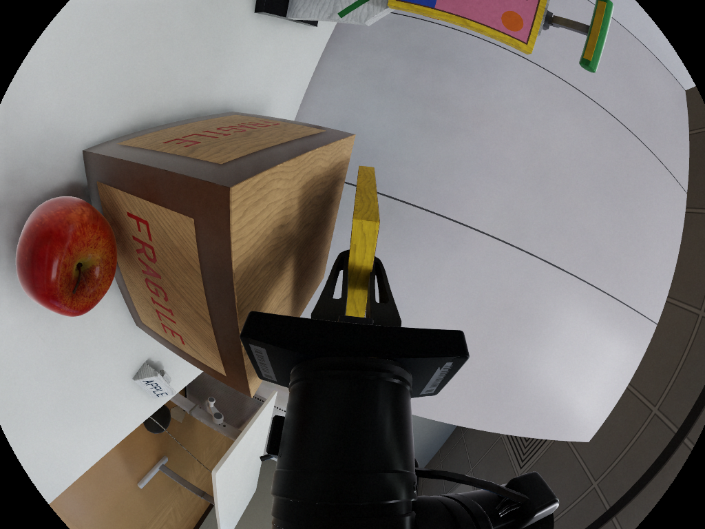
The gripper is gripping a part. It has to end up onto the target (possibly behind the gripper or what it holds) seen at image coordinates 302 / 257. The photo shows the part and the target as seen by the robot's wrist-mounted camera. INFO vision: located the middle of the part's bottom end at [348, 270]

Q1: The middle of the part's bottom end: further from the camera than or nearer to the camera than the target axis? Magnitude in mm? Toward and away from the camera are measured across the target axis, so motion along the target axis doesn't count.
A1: Hard to tell from this view: probably between 17 mm further and 32 mm further. I'd look again from closer, or from another side.
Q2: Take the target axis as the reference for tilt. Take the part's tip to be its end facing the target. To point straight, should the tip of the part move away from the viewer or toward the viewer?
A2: away
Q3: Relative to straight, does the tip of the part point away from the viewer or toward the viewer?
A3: toward
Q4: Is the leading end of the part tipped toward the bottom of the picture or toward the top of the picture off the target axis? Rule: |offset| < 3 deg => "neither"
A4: Down
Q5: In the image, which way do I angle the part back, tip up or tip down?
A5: Tip up
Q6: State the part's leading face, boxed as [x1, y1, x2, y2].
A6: [337, 165, 358, 377]
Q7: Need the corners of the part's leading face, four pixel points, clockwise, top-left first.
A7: [358, 165], [346, 293], [337, 377], [352, 218]
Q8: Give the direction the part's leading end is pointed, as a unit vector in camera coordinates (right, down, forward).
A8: [-0.99, -0.10, -0.01]
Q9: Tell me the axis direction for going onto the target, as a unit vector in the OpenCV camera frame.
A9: [-0.94, -0.33, 0.09]
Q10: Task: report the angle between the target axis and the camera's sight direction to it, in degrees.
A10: 74
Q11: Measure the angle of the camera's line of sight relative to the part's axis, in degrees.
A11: 90
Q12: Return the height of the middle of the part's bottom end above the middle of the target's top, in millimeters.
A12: 41
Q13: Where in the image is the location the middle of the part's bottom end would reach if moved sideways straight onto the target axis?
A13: [345, 273]
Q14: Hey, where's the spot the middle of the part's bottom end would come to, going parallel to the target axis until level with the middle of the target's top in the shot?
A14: [308, 256]
